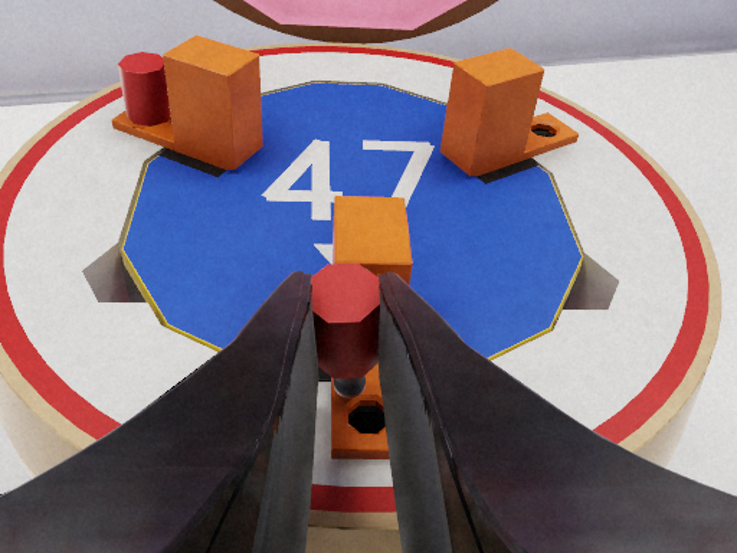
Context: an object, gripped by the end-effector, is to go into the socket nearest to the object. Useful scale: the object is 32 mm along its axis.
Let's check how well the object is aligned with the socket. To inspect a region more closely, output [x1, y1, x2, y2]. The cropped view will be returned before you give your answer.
[230, 230, 480, 480]
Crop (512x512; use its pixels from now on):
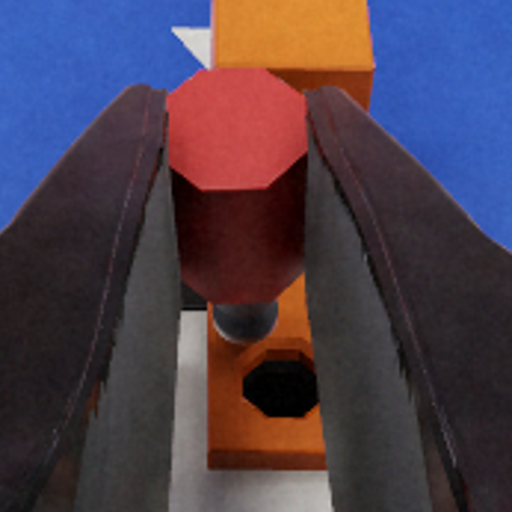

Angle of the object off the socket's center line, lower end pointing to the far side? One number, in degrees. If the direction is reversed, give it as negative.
8.7

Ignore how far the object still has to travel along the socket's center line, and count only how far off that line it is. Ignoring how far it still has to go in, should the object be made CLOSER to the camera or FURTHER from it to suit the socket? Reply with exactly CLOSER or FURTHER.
CLOSER
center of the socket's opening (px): [283, 377]
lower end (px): [247, 335]
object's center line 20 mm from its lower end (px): [238, 211]
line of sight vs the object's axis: 30.3°
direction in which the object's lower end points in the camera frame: [0.02, 0.63, 0.77]
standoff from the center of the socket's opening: 1.2 mm
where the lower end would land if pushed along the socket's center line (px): [246, 343]
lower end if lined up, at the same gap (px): [284, 369]
